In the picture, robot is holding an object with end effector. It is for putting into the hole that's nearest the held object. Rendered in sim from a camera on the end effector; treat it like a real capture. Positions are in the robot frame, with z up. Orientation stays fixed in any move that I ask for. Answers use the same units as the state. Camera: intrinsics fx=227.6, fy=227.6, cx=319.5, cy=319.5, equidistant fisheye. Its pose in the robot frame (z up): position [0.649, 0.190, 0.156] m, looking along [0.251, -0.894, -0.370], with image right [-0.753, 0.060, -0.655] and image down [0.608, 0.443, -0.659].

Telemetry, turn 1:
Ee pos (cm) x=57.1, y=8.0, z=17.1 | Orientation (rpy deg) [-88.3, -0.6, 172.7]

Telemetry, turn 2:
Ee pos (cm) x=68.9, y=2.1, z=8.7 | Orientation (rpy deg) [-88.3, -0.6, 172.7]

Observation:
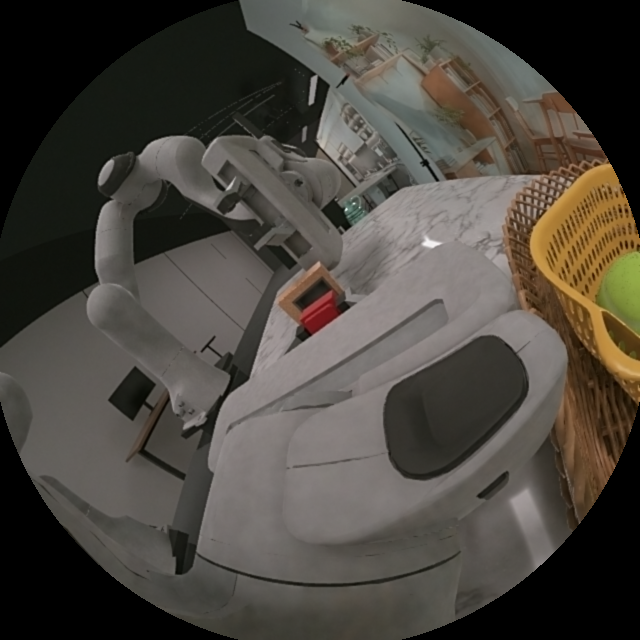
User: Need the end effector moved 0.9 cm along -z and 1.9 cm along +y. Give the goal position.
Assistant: x=68.9, y=4.0, z=7.8
